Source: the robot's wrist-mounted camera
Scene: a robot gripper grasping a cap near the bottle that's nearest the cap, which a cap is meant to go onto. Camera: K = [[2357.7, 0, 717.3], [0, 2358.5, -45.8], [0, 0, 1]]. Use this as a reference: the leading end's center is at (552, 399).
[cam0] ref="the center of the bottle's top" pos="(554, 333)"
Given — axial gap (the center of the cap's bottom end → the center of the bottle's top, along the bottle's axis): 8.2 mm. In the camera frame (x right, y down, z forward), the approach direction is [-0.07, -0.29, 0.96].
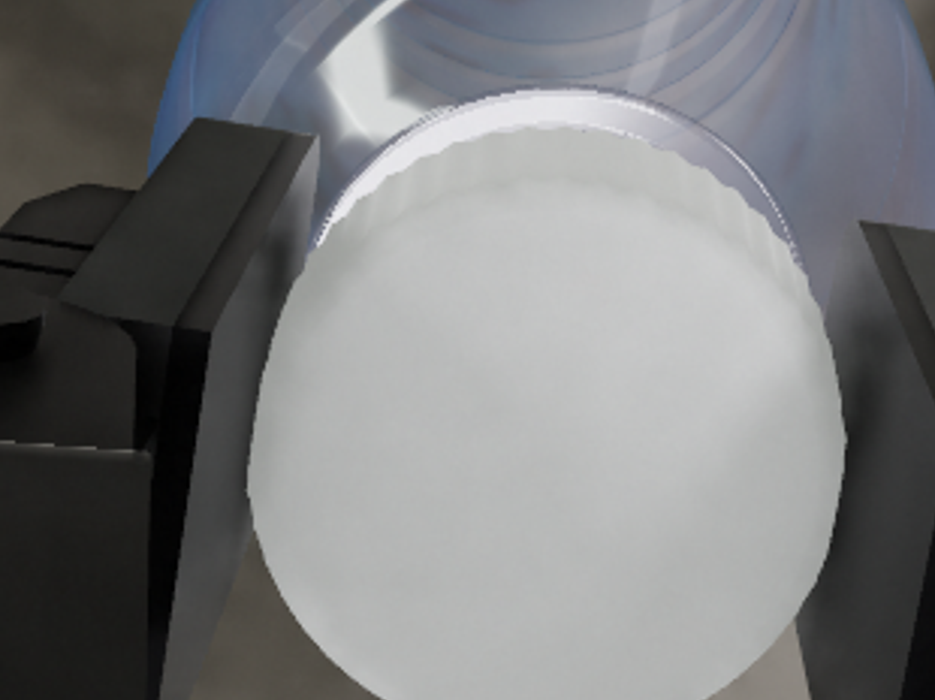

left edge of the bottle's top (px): (290, 340)
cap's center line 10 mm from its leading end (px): (548, 469)
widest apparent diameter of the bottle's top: 521 px
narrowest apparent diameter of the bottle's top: 469 px
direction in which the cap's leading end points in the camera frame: [-0.05, -0.18, 0.98]
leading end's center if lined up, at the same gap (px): (555, 397)
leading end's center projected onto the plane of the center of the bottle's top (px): (551, 334)
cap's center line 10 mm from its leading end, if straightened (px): (553, 488)

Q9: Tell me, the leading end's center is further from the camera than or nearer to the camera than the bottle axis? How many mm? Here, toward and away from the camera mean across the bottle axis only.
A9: further, 0.1 mm

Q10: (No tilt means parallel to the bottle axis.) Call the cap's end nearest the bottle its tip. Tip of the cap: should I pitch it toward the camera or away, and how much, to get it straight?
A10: Toward, 6°
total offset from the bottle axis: 0.2 mm
